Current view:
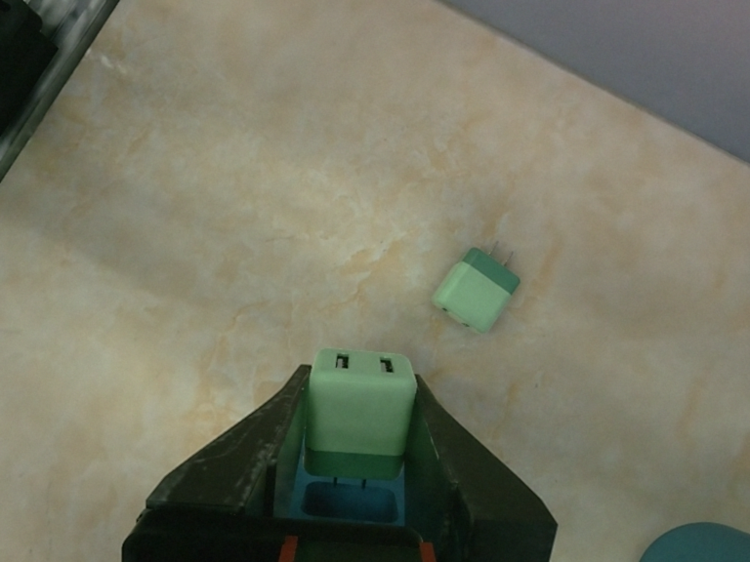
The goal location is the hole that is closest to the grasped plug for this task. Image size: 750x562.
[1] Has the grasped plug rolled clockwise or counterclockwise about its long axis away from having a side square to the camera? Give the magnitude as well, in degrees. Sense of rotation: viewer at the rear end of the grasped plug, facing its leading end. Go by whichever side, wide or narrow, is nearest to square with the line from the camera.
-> counterclockwise, 4.7 degrees

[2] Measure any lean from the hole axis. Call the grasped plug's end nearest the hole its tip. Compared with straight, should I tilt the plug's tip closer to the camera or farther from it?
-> Closer to the camera.

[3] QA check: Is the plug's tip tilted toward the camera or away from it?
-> The tip is tilted 19.2° away from the camera.

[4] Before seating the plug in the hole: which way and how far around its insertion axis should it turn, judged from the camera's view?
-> clockwise 2.3°

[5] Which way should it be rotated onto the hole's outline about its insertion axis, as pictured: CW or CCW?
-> CW

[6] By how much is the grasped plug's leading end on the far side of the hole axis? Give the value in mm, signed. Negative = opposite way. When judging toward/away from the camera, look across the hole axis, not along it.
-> -1.8
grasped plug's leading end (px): [348, 486]
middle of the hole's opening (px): [350, 500]
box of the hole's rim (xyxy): [298, 480, 400, 524]
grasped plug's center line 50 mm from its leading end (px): [361, 388]
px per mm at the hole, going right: 2.2
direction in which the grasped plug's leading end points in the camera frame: [-0.12, 0.96, 0.24]
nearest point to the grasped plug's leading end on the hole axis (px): [352, 484]
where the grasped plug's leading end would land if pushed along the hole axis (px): [346, 502]
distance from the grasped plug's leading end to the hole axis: 2.4 mm
